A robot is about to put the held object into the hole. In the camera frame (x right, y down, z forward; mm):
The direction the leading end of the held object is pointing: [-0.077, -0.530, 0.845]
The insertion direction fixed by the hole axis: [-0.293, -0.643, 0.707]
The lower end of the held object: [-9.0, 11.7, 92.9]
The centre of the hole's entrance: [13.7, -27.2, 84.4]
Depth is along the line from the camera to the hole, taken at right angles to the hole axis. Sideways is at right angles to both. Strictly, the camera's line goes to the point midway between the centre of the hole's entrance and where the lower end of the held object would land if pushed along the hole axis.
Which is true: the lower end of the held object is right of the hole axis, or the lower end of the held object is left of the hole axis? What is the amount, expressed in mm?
left, 38.8 mm

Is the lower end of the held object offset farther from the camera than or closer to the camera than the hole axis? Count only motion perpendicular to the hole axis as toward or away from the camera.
farther

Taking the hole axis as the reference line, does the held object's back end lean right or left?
left

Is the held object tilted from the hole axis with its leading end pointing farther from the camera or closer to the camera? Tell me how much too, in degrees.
farther, 14 degrees
